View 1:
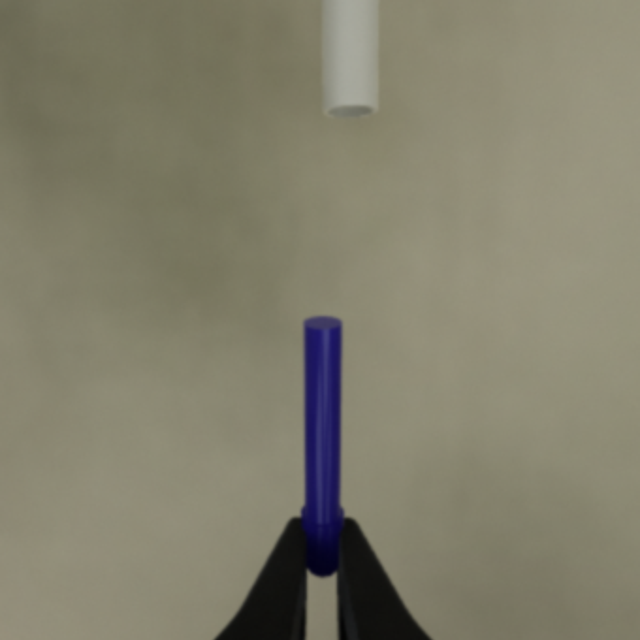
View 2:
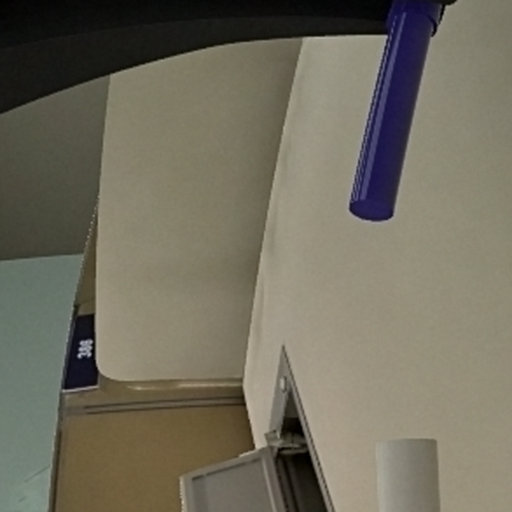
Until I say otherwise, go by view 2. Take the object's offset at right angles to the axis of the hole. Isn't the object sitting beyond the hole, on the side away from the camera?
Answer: No
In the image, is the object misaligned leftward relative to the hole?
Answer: Yes
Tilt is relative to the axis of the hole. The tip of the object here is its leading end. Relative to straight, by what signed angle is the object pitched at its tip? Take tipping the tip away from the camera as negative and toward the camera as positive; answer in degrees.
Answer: +3.5°
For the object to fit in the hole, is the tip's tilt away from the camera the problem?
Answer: No
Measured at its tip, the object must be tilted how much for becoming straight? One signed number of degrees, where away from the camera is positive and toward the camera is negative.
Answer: +3.5°
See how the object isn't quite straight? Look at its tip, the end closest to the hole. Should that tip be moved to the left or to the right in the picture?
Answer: Right
